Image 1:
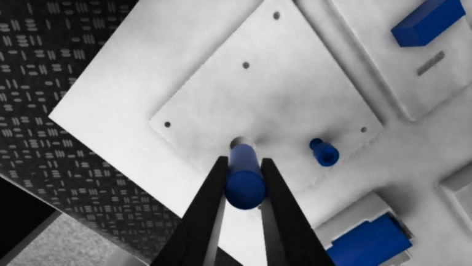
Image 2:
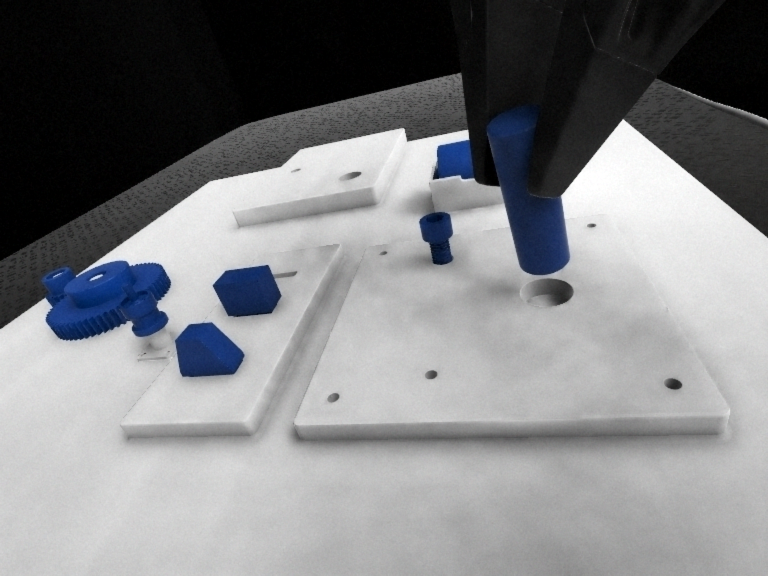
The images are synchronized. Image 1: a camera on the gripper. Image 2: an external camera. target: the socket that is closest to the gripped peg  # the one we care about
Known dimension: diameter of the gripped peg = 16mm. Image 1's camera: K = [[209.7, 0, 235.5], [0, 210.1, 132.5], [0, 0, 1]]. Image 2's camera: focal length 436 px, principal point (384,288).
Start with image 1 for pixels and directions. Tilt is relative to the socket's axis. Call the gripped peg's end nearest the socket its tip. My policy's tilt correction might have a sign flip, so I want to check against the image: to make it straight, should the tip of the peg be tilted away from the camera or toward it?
The tip should be tilted toward the camera.
